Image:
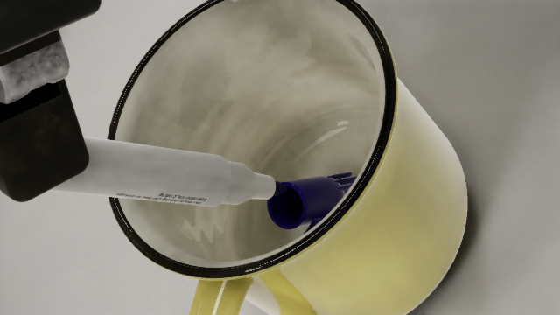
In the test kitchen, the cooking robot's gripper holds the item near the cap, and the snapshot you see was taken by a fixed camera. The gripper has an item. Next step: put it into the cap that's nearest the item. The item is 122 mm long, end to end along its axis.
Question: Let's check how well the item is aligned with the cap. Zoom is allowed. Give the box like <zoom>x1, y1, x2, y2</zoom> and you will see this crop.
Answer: <zoom>210, 110, 400, 300</zoom>
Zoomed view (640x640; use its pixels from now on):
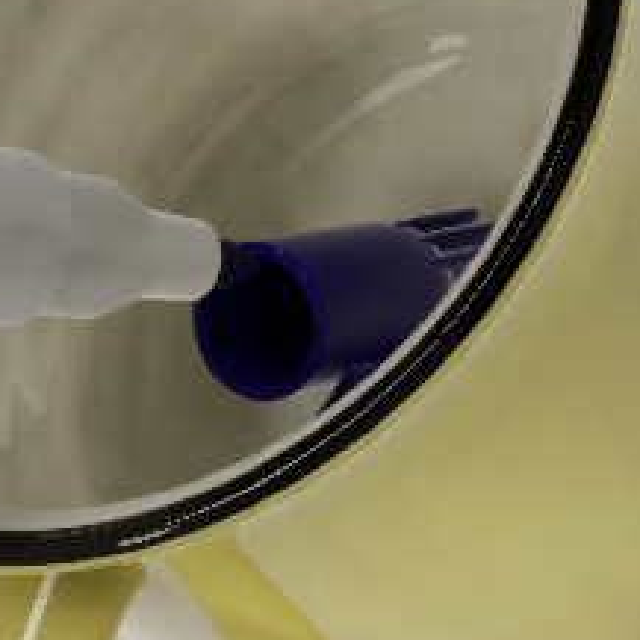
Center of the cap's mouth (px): (256, 321)
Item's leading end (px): (254, 267)
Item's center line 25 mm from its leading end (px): (45, 241)
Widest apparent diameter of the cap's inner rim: 137 px
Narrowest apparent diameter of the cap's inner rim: 111 px
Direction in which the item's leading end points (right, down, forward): [0.72, 0.11, 0.68]
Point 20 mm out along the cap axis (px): (132, 350)
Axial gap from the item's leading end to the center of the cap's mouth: 13.3 mm
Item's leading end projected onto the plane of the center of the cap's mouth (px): (334, 250)
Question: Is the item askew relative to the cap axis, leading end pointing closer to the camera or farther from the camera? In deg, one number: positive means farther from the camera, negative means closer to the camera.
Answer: -9.4
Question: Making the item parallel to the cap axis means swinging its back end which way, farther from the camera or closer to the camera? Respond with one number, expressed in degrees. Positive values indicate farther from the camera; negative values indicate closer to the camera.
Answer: -9.4
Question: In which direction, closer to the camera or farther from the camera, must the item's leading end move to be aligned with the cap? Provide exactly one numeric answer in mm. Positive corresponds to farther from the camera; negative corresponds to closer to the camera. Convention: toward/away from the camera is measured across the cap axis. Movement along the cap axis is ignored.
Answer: +10.6
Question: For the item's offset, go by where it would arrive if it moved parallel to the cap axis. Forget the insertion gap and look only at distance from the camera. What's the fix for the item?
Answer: Move it away from the camera.
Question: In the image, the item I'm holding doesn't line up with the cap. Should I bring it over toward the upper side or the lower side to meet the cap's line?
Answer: lower
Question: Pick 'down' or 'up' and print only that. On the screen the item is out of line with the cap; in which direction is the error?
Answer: up
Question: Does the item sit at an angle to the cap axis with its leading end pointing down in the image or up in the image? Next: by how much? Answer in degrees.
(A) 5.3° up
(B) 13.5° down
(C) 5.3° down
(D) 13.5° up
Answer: B
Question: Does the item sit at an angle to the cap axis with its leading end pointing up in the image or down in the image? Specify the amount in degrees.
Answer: Down, 13.5°
